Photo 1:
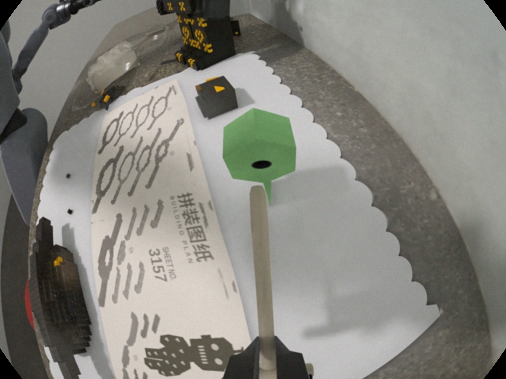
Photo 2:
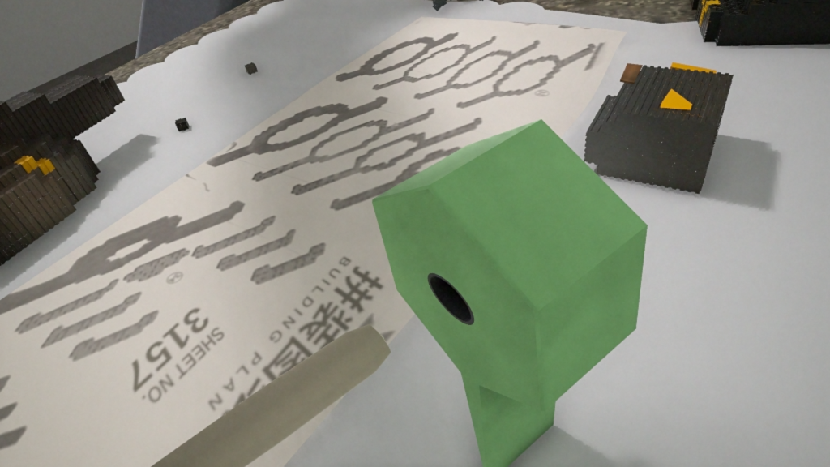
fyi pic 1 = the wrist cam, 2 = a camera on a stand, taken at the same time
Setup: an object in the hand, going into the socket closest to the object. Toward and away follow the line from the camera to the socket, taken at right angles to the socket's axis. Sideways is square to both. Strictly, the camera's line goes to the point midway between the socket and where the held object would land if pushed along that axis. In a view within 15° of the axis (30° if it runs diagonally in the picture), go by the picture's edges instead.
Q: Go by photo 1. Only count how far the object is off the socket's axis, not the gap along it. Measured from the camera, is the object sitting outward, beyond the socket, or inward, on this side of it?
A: Outward

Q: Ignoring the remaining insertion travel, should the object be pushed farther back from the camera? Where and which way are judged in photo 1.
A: No.

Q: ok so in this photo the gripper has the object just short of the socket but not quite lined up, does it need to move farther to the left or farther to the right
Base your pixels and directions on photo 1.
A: farther to the right

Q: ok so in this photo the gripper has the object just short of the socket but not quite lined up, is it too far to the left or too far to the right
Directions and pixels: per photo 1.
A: too far to the left

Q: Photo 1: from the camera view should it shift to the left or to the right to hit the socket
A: to the right
